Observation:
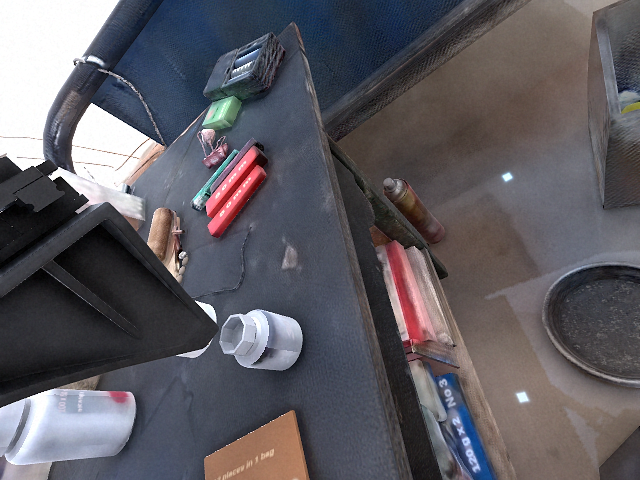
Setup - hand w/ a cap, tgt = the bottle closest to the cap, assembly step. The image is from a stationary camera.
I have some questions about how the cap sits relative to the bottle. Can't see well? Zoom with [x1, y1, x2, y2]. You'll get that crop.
[150, 280, 260, 390]
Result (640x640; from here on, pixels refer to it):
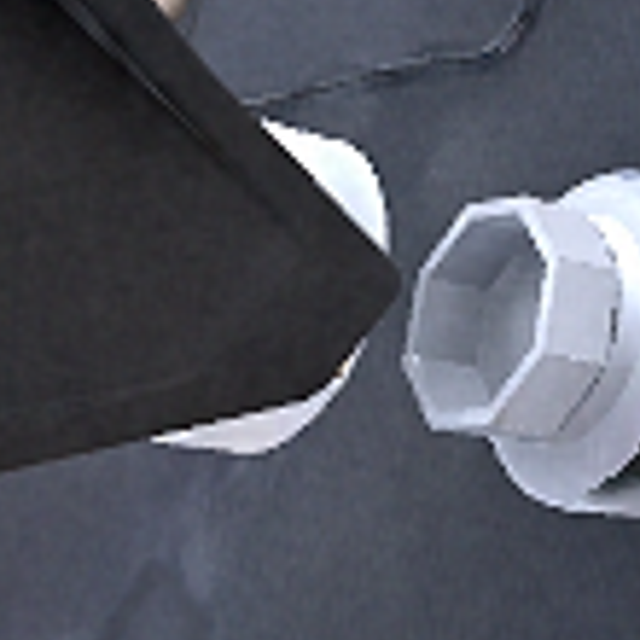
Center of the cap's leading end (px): [303, 294]
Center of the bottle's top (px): [478, 310]
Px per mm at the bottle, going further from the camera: 6.5
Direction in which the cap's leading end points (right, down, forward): [0.61, 0.38, 0.69]
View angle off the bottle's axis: 54°
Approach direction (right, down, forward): [0.61, 0.37, 0.70]
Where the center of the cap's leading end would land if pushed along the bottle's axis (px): [425, 318]
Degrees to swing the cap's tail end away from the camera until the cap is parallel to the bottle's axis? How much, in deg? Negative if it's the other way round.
0
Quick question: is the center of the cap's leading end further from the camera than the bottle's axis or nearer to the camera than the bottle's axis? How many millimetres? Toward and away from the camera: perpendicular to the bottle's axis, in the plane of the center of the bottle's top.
7.7 mm further
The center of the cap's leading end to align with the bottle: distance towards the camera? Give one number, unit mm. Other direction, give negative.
7.7
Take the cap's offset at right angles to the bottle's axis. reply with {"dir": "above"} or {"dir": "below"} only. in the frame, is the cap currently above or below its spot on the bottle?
{"dir": "below"}
